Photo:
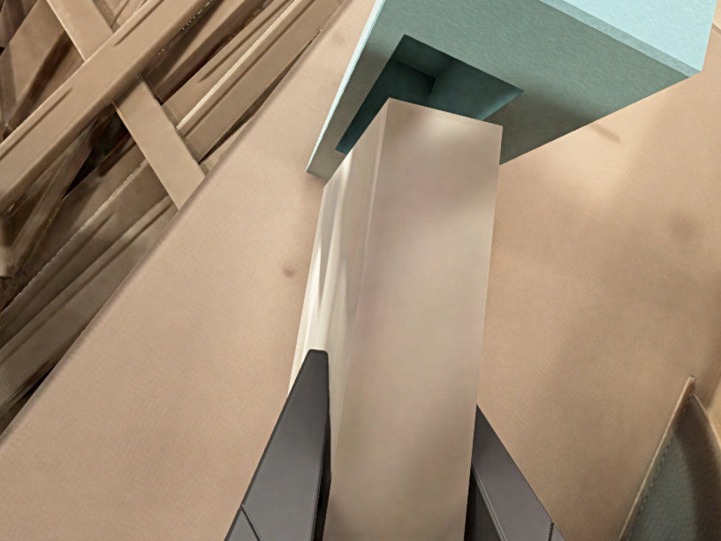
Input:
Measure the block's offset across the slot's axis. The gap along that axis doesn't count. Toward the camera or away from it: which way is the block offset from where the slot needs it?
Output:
Away
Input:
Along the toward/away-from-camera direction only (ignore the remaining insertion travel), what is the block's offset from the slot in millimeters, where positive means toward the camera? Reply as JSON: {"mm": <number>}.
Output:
{"mm": -7.2}
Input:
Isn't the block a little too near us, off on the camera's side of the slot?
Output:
No
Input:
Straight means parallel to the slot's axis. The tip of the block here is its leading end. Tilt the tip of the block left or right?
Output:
Right
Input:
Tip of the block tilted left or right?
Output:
Left
